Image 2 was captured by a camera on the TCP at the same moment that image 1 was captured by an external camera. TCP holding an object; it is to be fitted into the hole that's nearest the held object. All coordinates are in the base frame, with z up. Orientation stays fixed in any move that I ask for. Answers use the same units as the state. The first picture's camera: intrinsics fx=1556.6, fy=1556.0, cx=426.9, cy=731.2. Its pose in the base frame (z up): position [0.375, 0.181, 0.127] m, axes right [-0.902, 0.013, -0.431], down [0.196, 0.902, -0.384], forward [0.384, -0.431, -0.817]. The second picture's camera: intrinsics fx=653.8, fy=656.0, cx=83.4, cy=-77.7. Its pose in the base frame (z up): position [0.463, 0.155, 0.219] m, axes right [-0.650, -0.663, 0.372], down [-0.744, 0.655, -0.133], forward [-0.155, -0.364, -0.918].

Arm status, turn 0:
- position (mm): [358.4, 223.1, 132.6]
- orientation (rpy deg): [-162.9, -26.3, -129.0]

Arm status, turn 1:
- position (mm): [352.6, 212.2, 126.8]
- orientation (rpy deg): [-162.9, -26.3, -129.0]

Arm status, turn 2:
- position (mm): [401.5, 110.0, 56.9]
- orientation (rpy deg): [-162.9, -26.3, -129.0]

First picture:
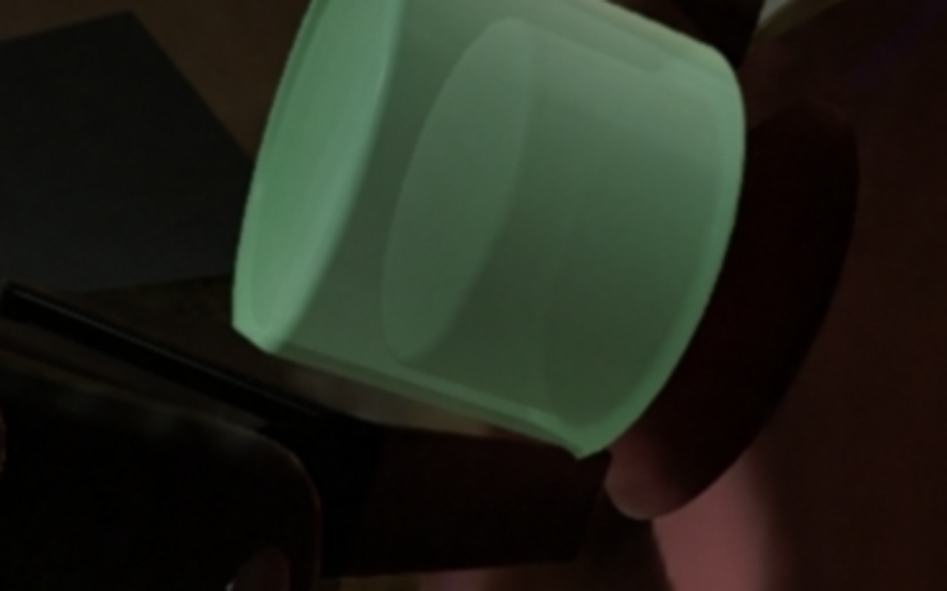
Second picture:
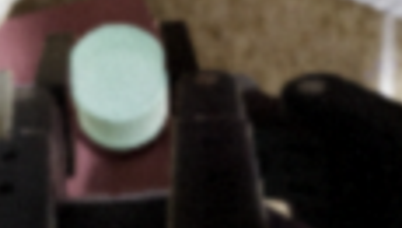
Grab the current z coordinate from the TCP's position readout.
56.9

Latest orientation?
[-162.9, -26.3, -129.0]
